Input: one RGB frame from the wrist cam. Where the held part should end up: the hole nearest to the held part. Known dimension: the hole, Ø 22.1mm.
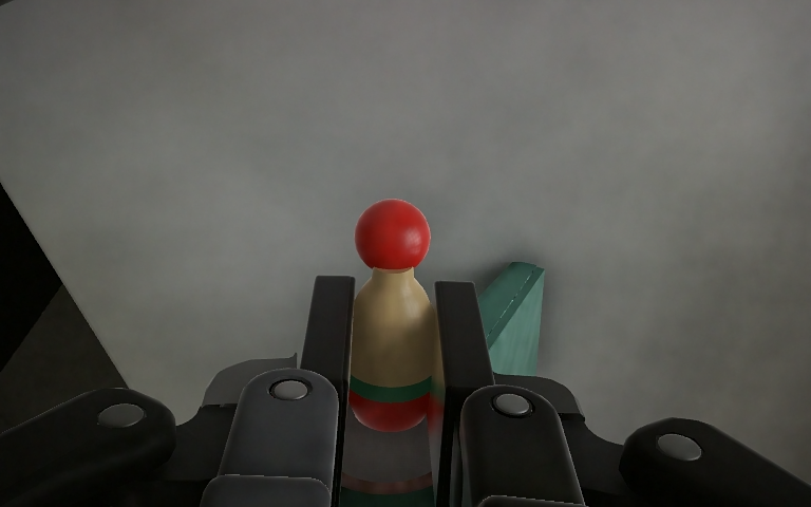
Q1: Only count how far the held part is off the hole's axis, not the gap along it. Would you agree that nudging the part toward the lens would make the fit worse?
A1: No
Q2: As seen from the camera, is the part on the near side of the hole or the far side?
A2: far
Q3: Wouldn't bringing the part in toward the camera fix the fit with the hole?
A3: Yes
